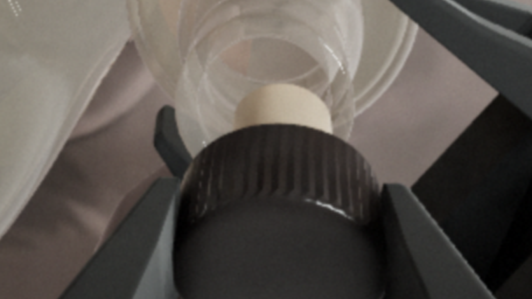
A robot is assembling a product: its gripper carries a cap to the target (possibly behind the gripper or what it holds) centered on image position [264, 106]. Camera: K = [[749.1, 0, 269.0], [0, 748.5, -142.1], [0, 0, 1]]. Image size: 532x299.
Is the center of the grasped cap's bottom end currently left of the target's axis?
No
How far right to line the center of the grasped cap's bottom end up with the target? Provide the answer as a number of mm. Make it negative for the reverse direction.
-3.0
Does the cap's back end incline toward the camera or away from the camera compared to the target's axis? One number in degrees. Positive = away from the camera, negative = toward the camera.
24
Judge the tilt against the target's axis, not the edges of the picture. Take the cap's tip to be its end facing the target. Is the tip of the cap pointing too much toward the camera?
Yes
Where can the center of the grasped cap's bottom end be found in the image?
[282, 117]
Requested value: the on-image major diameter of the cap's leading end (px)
97 px
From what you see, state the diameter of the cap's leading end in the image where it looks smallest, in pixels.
73 px
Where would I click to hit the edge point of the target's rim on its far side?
[261, 174]
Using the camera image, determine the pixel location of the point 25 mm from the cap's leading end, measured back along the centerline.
[279, 261]
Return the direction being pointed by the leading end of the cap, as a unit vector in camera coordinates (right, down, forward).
[0.03, -0.42, 0.91]
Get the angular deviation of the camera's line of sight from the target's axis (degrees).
20°
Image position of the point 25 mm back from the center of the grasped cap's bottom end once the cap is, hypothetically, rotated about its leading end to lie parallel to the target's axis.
[281, 191]
